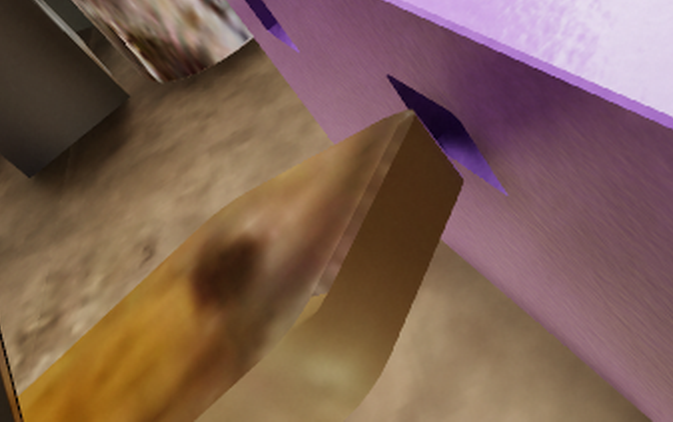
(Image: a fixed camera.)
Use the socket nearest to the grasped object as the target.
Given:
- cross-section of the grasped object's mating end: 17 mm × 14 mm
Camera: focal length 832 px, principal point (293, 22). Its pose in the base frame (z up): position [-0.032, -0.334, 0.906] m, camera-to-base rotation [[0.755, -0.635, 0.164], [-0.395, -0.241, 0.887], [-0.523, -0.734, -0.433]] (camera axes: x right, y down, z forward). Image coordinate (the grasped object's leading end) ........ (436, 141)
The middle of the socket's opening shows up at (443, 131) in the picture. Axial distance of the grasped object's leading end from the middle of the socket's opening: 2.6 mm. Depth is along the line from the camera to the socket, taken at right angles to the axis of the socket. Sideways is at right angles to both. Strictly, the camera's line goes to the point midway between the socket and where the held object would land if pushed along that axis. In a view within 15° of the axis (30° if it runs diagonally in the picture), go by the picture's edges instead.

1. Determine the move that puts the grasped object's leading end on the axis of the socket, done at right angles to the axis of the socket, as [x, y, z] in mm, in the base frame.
[0.0, 4.2, -2.8]

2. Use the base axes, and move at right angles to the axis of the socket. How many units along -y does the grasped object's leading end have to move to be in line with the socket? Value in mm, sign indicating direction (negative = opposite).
-4.2

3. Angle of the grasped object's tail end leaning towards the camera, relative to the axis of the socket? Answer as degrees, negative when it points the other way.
-1

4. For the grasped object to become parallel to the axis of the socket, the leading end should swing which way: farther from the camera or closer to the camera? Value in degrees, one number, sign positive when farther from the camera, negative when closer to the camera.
1

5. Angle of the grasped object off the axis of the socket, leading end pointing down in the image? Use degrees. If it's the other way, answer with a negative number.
-2

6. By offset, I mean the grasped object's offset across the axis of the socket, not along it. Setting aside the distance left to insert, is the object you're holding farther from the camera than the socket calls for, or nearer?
Nearer

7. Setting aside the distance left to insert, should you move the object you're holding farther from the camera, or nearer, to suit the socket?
Farther

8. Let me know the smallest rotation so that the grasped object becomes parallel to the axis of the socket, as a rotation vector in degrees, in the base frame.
[0, 2, 0]

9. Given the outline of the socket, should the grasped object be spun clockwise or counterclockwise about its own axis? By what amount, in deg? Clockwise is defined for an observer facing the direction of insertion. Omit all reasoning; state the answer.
clockwise, 1°

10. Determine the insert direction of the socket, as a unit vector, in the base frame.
[1.00, 0.00, 0.00]
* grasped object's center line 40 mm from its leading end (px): (206, 364)
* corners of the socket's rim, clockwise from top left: (382, 70), (456, 115), (508, 197), (431, 144)
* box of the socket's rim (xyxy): [382, 70, 508, 197]
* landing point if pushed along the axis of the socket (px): (451, 128)
